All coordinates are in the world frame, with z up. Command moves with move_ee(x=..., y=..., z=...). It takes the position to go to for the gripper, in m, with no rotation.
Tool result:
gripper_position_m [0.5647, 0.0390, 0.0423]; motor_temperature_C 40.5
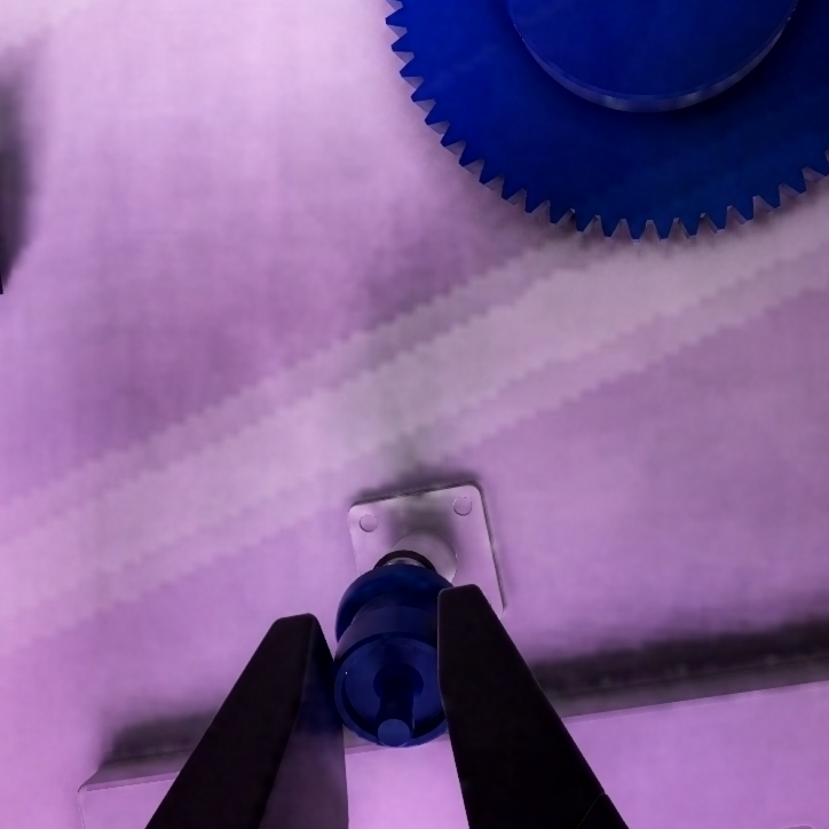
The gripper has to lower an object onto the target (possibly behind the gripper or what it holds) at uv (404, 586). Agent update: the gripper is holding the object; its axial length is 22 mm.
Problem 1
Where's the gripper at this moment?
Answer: [0.5647, 0.0390, 0.0423]
